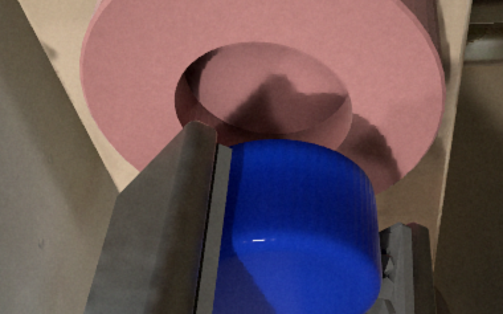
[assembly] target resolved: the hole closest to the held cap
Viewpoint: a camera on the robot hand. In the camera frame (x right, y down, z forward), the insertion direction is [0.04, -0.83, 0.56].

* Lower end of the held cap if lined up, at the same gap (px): (253, 207)
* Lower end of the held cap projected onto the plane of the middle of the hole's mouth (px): (285, 111)
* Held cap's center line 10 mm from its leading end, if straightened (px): (273, 257)
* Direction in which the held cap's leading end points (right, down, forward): [-0.03, -0.83, 0.55]
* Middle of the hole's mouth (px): (263, 113)
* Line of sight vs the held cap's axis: 53 deg
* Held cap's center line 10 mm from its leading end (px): (277, 258)
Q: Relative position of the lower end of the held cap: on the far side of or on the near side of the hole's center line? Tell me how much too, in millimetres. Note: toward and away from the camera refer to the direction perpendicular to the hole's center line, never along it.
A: 1 mm to the near side
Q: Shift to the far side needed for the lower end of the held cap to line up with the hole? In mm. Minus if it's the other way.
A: +1
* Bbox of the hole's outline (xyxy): [174, 41, 352, 171]
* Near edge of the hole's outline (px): (269, 42)
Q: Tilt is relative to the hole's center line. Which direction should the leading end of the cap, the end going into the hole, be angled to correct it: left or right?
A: right
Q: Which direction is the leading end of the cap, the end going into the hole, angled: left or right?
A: left
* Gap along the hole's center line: 21 mm
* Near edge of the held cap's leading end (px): (286, 138)
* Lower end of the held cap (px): (277, 205)
